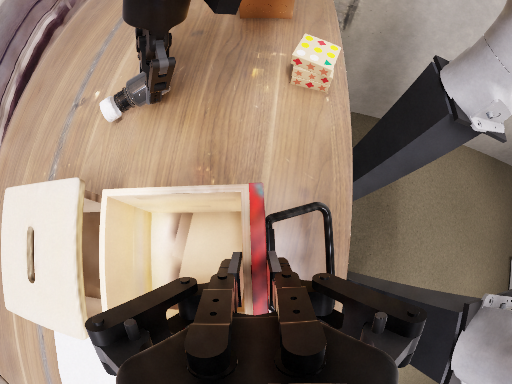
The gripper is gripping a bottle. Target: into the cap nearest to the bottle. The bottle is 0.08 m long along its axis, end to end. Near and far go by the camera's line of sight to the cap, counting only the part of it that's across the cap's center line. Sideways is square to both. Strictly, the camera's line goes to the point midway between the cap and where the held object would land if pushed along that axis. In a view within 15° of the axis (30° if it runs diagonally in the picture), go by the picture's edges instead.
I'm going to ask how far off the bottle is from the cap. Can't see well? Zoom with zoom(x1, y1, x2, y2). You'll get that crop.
zoom(80, 60, 180, 160)
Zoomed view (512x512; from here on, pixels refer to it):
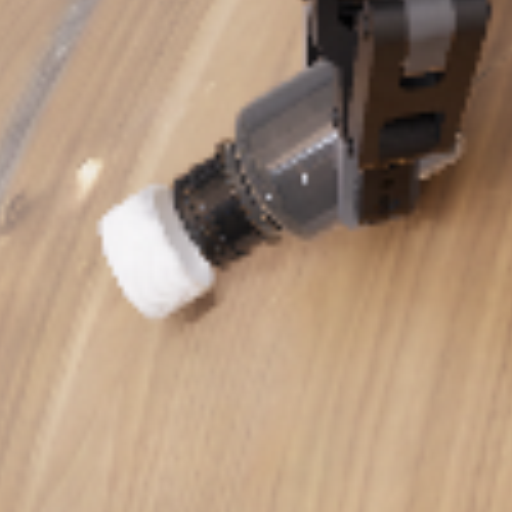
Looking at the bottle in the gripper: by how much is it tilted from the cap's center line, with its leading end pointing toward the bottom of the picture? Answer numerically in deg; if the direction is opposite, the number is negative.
+2
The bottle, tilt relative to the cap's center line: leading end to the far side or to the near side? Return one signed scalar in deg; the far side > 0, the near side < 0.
+3
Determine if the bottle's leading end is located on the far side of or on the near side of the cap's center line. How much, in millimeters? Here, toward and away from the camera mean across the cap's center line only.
Unclear from this view: probably between 7.0 mm to the near side and 17.0 mm to the far side. A closer look or another angle would help.
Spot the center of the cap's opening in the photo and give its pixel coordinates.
(182, 235)
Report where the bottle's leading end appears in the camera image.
(199, 224)
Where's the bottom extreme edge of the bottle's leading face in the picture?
(226, 270)
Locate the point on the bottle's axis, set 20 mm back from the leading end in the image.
(254, 188)
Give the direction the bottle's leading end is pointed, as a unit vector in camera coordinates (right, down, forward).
[-0.89, 0.45, -0.03]
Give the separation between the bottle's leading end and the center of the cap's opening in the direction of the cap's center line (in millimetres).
5.5
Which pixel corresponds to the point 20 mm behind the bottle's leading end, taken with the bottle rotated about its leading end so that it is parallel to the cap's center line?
(256, 190)
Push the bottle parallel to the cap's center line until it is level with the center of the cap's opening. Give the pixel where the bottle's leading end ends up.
(184, 234)
